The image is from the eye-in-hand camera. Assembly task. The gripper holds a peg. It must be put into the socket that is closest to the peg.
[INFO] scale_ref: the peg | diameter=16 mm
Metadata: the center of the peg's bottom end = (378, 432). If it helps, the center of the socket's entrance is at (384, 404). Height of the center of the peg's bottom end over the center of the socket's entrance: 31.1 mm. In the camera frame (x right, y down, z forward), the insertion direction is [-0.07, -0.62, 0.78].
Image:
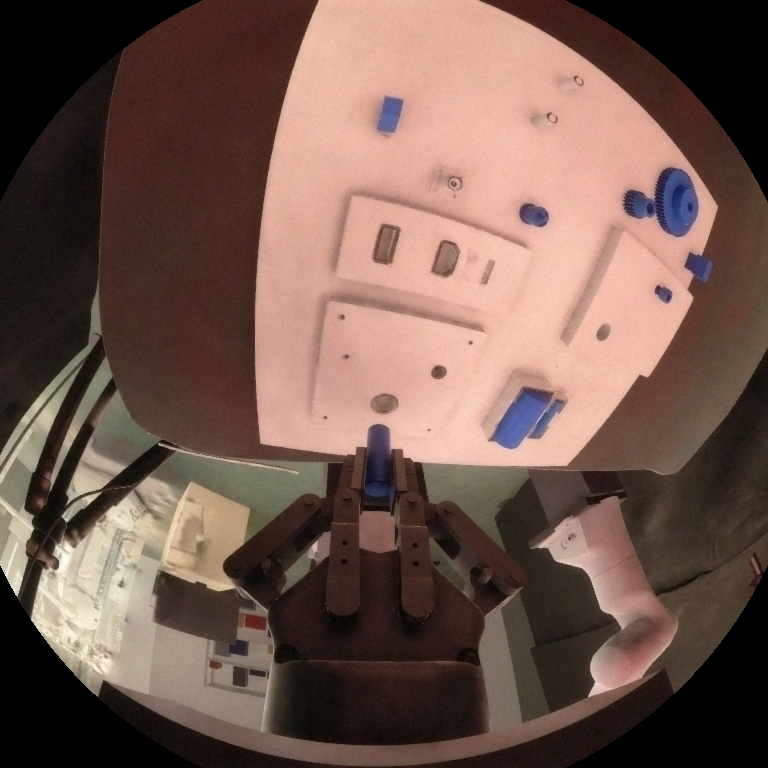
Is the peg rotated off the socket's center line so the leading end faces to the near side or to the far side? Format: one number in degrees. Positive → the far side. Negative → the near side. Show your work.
If it were straight, the peg would be seen about 48° from end-on
It's seen about 43° from end-on
Its tail end leans 48 - 43 = 5° to the near side, so its leading end points to the far side
Final answer: +5

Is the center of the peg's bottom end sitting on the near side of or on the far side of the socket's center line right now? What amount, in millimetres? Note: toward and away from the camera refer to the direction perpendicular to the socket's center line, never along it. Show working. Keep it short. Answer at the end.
Leading end at (378, 432), socket at (384, 404)
Gap along the axis ≈ 31.1 mm
Pushed straight in, it lands at (376, 402)
Its miss has a component of 2.6 px to the near side
Scale that way ≈ 0.95 px/mm
Offset = 2.6 / 0.95 = 2.7 mm
Final answer: 2.7 mm to the near side

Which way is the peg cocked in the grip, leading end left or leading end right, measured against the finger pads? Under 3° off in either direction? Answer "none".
none

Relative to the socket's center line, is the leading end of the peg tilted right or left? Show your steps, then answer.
Leading end at (378, 432)
30 mm back along its center line: (378, 464)
If it were straight, that would be at (381, 467)
The difference has a component of 3.2 px left
At about 1.6 px/mm, that's 3.2 / 1.6 = 2.0 mm
Its tail end leans asin(2.0 / 30) = 4° that way, so its leading end points right
Final answer: Right
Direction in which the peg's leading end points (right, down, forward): [0.00, -0.55, 0.83]
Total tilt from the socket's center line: 6°
